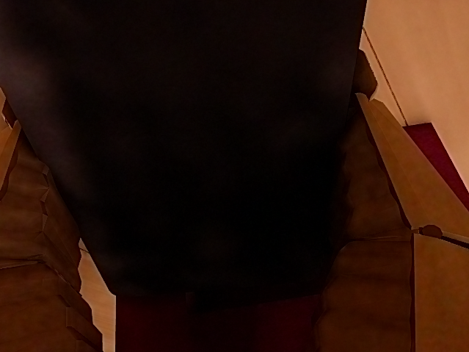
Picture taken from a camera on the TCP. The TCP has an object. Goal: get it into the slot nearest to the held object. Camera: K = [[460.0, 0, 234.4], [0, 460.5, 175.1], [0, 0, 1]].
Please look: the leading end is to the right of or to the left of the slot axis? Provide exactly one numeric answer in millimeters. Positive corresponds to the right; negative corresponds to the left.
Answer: -20
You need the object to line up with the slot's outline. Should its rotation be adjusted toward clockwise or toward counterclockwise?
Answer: It should be adjusted toward counterclockwise.
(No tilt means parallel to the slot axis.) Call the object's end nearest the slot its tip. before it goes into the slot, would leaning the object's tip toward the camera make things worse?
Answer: yes
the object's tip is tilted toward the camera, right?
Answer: yes
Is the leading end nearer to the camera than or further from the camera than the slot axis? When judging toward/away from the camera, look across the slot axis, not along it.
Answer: nearer
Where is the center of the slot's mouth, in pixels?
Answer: [279, 253]
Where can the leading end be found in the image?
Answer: [215, 252]
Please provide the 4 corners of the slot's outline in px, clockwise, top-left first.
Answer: [180, 227], [360, 200], [390, 282], [186, 315]
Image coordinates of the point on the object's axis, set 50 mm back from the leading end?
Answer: [194, 118]
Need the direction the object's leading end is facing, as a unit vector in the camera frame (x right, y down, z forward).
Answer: [0.07, 0.71, 0.70]
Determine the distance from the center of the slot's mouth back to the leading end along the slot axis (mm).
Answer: 16 mm
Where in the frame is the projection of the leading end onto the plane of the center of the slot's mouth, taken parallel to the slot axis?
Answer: [220, 274]
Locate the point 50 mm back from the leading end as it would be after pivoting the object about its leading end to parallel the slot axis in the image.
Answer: [193, 145]
